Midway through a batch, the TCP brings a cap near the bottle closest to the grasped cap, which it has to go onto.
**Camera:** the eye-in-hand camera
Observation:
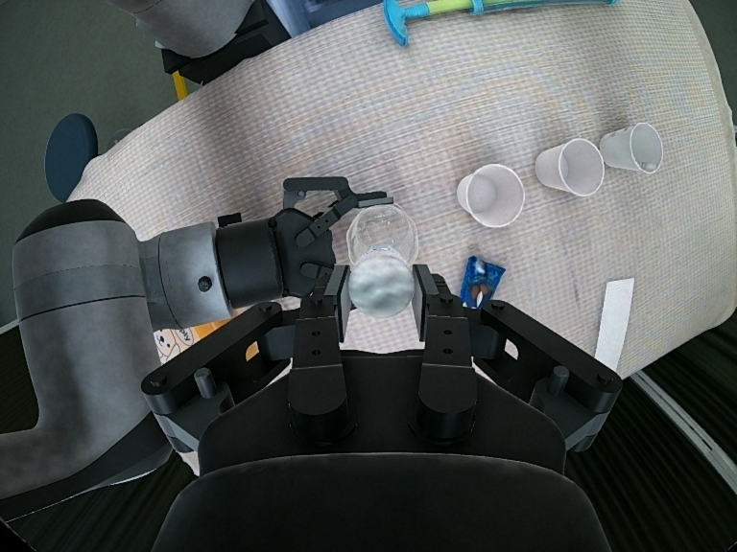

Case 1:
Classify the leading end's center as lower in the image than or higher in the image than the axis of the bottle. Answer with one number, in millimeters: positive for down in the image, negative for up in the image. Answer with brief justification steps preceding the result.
Leading end at [381, 279], bottle at [382, 268]
Gap along the axis ≈ 33.2 mm
Pushed straight on, it lands at [381, 263]
Its miss has a component of 4.3 px up in the image
Scale that way ≈ 1.58 px/mm
Offset = 4.3 / 1.58 = 2.7 mm
So: -2.7
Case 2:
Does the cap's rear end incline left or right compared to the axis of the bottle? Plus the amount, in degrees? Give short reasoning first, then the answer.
Leading end at [381, 279]
10 mm back along its center line: [381, 284]
If it were straight, that would be at [381, 284]
The difference has a component of 0.3 px right
At about 2.06 px/mm, that's 0.3 / 2.06 = 0.1 mm
Its rear end leans asin(0.1 / 10) = 1° that way, so its leading end points left
So: Right, 1°
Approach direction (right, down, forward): [0.05, -0.27, 0.96]
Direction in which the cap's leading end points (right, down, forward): [0.04, -0.25, 0.97]
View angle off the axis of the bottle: 15°
